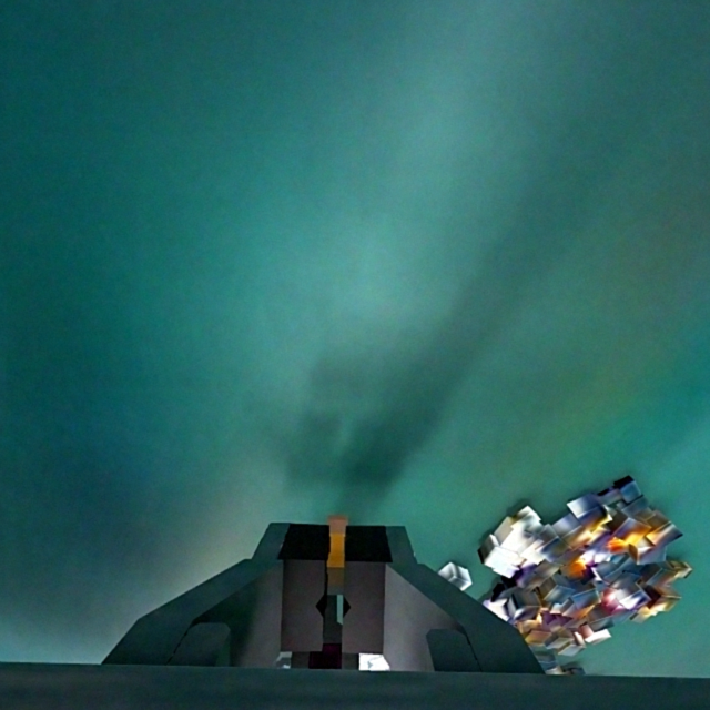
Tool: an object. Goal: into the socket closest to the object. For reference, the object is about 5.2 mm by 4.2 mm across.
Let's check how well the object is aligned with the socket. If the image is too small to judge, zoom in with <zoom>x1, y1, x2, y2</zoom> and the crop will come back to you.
<zoom>200, 450, 460, 710</zoom>
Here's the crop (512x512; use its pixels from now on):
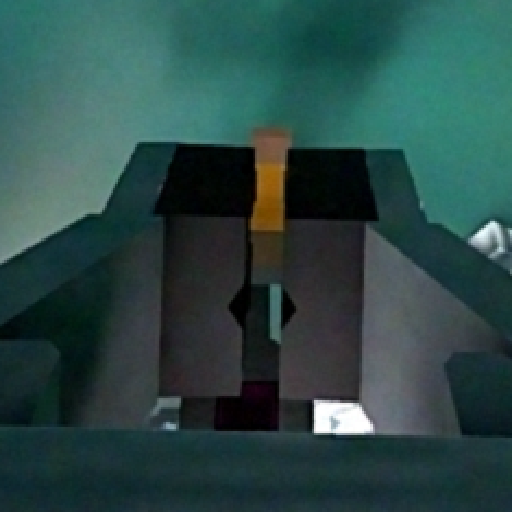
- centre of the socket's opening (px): [246, 414]
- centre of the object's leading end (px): [267, 271]
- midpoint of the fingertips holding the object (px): [270, 196]
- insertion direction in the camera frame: [-0.06, 0.90, 0.43]
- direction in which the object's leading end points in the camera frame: [-0.03, 1.00, 0.06]
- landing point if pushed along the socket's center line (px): [264, 325]
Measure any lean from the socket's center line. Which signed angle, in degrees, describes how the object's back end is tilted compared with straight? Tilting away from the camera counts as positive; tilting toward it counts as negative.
+22°
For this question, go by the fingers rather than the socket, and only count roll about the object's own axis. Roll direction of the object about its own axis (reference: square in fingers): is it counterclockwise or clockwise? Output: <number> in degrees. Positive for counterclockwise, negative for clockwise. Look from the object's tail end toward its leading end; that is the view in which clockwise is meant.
0
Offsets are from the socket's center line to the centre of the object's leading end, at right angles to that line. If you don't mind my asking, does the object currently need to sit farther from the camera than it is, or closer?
closer
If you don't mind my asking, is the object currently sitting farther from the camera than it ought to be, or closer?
farther
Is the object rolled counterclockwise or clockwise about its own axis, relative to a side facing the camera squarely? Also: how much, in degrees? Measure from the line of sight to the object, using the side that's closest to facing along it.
2° clockwise
